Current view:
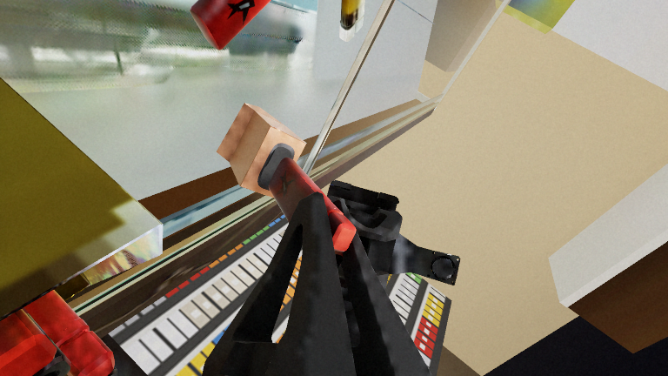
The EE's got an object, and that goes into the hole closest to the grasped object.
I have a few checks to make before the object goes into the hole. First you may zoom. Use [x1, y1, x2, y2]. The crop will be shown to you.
[220, 130, 320, 230]
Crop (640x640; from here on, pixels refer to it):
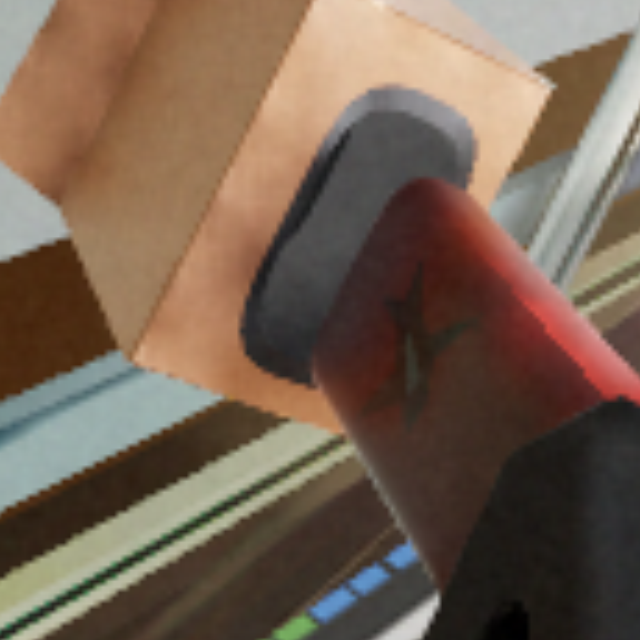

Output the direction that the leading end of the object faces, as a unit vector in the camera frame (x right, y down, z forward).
[-0.42, -0.42, 0.81]

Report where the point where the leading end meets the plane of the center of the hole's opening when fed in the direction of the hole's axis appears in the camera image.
(384, 276)

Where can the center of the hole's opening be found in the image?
(359, 240)

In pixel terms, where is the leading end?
(390, 284)

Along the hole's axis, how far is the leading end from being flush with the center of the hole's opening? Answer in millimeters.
1.9 mm

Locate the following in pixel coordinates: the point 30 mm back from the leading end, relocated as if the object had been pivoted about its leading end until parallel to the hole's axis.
(494, 420)

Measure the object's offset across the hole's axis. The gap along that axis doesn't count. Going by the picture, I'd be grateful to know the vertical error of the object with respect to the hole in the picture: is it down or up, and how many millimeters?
Down, 4.1 mm

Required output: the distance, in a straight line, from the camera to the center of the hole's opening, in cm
18.8 cm
